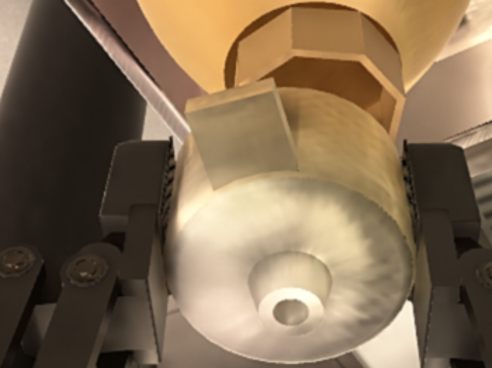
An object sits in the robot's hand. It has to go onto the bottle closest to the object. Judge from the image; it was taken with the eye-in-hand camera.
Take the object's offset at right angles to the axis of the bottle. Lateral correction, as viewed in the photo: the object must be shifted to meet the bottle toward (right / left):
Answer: Right
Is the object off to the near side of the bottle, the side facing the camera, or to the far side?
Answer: near
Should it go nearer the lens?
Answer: No
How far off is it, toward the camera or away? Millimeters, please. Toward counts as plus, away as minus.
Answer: +2 mm
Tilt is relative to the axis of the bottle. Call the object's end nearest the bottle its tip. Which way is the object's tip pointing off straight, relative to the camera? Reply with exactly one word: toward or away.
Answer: away
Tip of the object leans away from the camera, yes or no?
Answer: Yes
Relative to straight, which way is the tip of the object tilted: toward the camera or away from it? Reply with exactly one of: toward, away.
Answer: away
